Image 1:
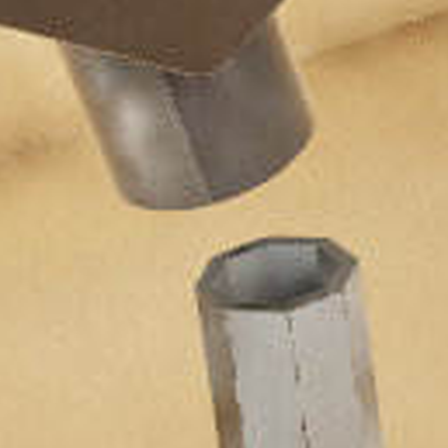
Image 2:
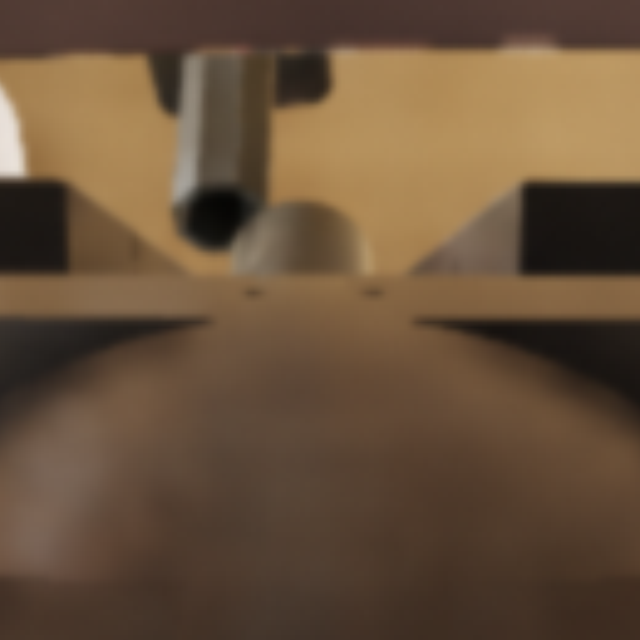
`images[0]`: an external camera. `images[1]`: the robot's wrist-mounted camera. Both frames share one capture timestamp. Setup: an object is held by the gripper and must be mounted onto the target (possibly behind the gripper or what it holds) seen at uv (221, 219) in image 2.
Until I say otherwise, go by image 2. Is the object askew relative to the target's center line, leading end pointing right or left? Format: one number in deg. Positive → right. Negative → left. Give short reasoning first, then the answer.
Leading end at [300, 260]
10 mm back along its center line: [300, 307]
If it were straight, that would be at [301, 320]
The difference has a component of 1.5 px left
At about 8.5 px/mm, that's 1.5 / 8.5 = 0.2 mm
Its tail end leans asin(0.2 / 10) = 1° that way, so its leading end points right
Answer: 1
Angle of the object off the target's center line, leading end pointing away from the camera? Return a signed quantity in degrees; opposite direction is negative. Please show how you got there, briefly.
If it were straight, the object would be seen about 45° from end-on
It's seen about 33° from end-on
Its tail end leans 45 - 33 = 12° closer to the camera, so its leading end points farther from the camera
Answer: 12
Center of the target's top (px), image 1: [276, 273]
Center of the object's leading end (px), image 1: [211, 145]
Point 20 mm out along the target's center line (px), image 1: [244, 45]
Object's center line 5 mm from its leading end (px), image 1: [192, 94]
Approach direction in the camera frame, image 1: [0.13, 0.86, 0.49]
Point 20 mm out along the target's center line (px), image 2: [216, 337]
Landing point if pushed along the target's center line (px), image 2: [300, 219]
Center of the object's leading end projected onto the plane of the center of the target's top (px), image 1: [223, 225]
